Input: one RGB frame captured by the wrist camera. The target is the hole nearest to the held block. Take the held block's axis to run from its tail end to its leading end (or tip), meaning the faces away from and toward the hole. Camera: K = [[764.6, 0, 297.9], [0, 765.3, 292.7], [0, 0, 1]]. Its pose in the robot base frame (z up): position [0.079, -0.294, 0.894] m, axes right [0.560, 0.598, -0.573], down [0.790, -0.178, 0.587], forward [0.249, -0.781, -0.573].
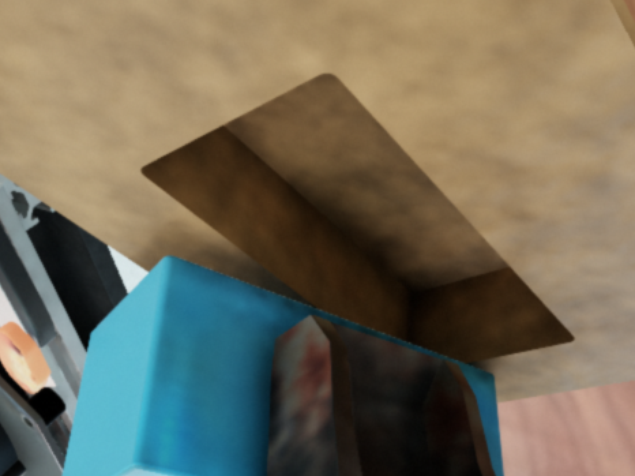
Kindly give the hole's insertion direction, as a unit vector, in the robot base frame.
[-0.46, -0.17, -0.87]
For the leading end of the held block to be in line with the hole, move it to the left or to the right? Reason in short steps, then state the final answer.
Leading end at [298, 354], hole at [378, 263]
Gap along the axis ≈ 4.1 mm
Pushed straight in, it lands at [302, 332]
Its miss has a component of 65.3 px to the left
Scale that way ≈ 6.48 px/mm
Offset = 65.3 / 6.48 = 10.1 mm
Final answer: Right
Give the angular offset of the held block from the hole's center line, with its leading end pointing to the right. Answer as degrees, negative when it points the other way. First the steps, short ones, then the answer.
Leading end at [298, 354]
10 mm back along its center line: [296, 410]
If it were straight, that would be at [290, 409]
The difference has a component of 6.3 px to the right
At about 6.3 px/mm, that's 6.3 / 6.3 = 1.0 mm
Its tail end leans asin(1.0 / 10) = 6° that way, so its leading end points to the left
Final answer: -6
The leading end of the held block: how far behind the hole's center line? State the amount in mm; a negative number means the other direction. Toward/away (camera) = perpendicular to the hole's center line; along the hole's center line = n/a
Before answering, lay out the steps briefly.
Leading end at [298, 354], hole at [378, 263]
Gap along the axis ≈ 4.1 mm
Pushed straight in, it lands at [302, 332]
Its miss has a component of 77.7 px away from the viewer
Scale that way ≈ 3.32 px/mm
Offset = 77.7 / 3.32 = 23.4 mm
Final answer: 23.4
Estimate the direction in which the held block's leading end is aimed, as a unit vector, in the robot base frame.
[-0.53, -0.22, -0.82]
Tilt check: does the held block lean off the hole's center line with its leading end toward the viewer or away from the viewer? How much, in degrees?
0°
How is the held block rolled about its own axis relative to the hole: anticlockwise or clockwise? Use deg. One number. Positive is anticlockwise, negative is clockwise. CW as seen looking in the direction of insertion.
17
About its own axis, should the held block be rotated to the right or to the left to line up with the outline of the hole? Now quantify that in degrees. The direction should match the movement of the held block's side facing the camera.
Right, 17°
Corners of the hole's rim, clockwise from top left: [136, 170], [330, 69], [577, 340], [405, 375]
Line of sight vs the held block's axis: 64°
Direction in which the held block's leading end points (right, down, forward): [0.04, -0.86, 0.51]
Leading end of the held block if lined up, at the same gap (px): [375, 288]
